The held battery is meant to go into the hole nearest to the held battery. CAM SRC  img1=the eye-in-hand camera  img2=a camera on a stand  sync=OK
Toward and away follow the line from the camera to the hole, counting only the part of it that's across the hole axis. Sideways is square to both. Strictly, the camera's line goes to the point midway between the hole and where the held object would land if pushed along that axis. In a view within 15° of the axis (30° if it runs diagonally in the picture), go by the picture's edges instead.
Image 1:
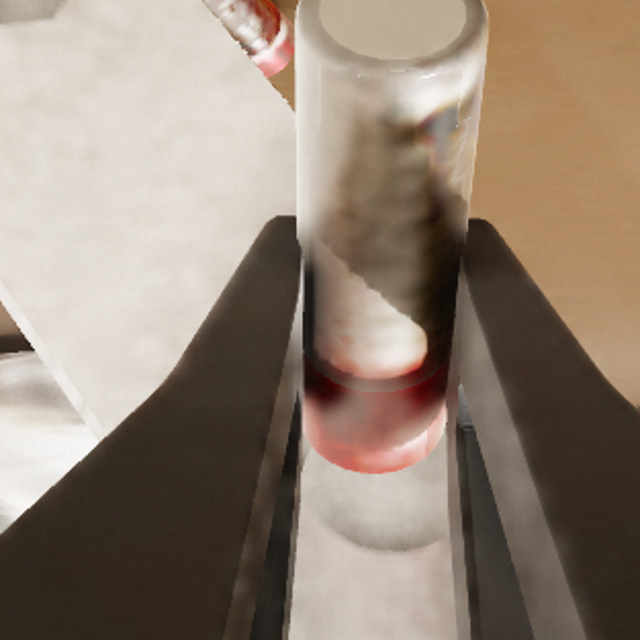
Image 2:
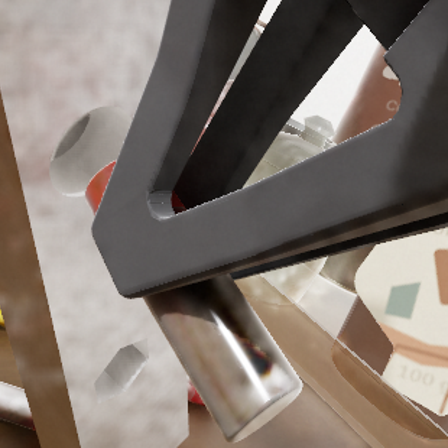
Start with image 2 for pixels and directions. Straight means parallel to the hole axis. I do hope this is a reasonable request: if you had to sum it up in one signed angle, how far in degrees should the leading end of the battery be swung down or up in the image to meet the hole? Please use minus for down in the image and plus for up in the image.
-18°
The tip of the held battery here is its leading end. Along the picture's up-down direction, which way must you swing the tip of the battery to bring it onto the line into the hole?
Downward
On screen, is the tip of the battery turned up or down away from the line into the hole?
up
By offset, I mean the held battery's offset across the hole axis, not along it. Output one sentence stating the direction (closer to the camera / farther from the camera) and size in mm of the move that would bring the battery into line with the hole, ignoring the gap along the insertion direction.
Move it 2.3 mm closer to the camera.
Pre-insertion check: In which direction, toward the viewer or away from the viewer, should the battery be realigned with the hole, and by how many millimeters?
Toward the viewer, 2.3 mm
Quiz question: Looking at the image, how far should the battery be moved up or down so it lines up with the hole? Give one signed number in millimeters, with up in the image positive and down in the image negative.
+1.0 mm
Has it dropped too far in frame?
Yes
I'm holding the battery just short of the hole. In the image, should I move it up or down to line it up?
up
